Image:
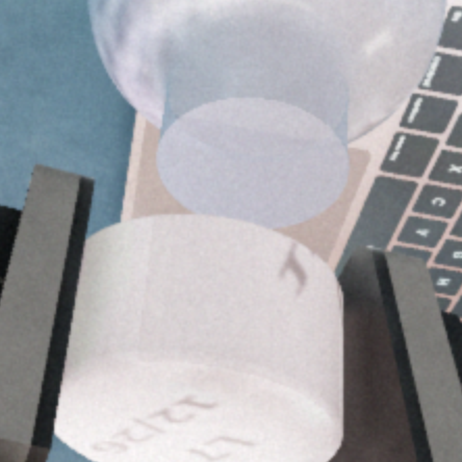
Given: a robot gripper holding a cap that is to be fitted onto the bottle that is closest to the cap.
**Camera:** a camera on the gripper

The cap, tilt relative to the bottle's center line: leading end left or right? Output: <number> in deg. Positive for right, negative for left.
-1
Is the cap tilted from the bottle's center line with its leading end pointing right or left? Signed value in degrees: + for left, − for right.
1
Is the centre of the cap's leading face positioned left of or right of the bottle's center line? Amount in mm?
4 mm left
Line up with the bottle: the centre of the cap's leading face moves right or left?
Right
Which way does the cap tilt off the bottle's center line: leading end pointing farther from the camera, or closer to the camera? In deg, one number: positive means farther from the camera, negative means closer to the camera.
-4
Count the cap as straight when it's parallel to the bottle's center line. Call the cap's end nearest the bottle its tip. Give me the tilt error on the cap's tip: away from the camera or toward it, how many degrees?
Toward the camera, 4°
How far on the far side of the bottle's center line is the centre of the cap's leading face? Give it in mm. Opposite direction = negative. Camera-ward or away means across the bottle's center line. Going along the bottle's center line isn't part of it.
-4
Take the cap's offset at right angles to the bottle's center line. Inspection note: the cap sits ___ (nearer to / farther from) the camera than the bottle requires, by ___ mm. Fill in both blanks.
Nearer to, 4 mm
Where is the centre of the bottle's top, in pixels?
[251, 167]
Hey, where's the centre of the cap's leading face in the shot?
[201, 294]
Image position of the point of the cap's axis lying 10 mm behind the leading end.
[193, 372]
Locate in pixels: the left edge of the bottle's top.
[155, 157]
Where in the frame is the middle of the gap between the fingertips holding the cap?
[205, 305]
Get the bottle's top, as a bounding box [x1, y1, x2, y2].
[155, 97, 348, 229]
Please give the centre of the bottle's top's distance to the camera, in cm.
13.0 cm
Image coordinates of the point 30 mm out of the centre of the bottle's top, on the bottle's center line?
[233, 358]
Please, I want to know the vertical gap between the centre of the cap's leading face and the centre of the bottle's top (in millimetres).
24
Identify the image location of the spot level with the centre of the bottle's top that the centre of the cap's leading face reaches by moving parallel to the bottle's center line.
[219, 145]
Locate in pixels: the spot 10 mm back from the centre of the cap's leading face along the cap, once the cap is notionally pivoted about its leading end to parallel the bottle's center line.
[192, 369]
